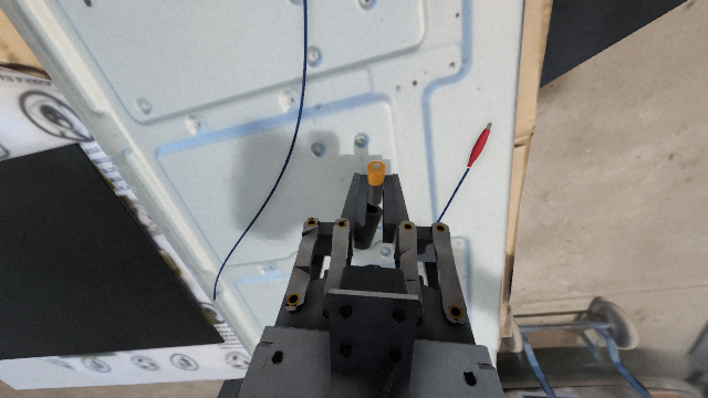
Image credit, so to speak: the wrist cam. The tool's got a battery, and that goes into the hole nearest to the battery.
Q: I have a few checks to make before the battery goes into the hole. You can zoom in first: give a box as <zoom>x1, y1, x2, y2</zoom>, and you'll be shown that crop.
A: <zoom>290, 120, 410, 240</zoom>
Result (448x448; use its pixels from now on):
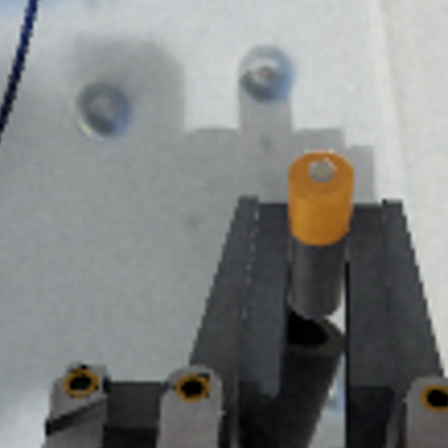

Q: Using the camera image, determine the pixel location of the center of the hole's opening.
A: [295, 328]

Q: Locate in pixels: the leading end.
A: [316, 298]

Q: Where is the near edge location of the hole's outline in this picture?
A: [290, 343]

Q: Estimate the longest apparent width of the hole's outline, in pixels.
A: 67

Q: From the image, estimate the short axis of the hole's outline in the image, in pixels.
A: 30

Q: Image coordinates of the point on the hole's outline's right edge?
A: [327, 339]

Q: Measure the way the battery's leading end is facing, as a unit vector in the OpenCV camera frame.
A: [0.06, 0.54, 0.84]

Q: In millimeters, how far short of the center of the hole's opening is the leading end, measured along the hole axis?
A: 4.6 mm

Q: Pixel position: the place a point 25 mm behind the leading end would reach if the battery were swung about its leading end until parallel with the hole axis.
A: [346, 210]

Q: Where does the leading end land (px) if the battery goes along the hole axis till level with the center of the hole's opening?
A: [310, 313]

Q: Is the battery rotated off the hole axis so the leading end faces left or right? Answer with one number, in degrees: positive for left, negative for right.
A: -9

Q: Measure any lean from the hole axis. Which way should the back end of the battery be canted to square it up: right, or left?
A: It should be canted right.

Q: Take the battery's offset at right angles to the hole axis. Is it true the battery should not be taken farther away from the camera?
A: Yes

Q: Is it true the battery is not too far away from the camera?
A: No

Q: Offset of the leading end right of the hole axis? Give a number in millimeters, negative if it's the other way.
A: 2.4

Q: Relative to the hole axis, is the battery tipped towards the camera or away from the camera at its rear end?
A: Towards
